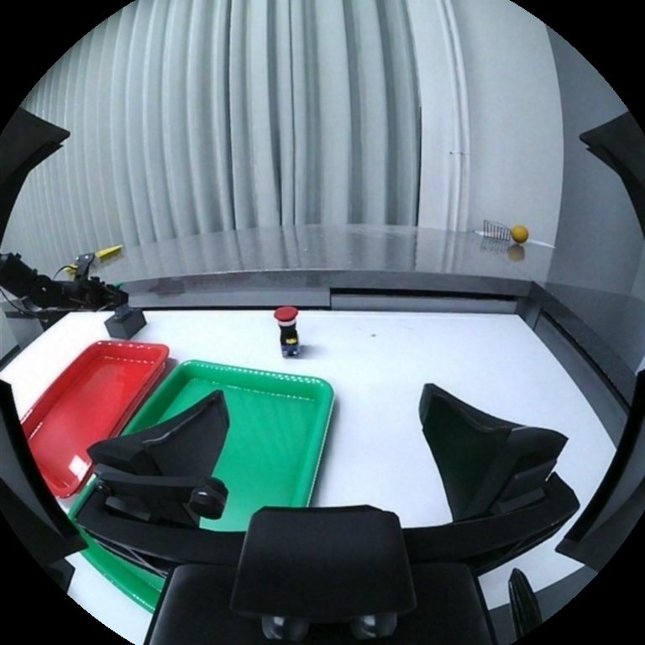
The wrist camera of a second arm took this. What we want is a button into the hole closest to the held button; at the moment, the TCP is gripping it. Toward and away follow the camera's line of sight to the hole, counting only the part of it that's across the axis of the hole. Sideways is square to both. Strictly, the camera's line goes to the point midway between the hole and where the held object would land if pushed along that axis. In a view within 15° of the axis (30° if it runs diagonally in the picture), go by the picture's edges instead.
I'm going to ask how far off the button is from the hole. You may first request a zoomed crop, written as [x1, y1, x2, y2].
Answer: [60, 260, 160, 360]
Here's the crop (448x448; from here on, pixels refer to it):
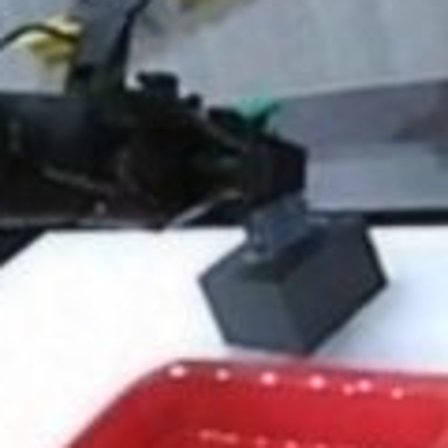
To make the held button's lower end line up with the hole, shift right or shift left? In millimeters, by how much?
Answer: right, 5 mm
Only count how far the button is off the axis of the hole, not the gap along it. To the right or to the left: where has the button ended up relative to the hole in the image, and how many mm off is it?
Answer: To the left, 5 mm
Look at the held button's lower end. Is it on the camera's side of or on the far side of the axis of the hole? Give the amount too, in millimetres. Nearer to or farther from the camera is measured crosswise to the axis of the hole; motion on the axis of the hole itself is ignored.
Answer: Unclear from this view: probably between 30 mm to the camera's side and 3 mm to the camera's side. A closer look or another angle would help.
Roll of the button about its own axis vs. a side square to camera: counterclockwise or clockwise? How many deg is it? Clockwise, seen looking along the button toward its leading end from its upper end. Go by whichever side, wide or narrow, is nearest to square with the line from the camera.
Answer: counterclockwise, 21°
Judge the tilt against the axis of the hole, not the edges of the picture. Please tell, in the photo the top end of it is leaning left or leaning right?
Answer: right
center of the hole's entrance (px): (287, 239)
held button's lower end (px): (279, 239)
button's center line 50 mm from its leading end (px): (256, 151)
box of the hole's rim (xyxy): [248, 221, 326, 258]
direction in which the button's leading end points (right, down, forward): [-0.03, 0.89, 0.45]
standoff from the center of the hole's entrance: 4 mm
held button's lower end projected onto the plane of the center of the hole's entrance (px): (281, 246)
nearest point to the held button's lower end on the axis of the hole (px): (284, 232)
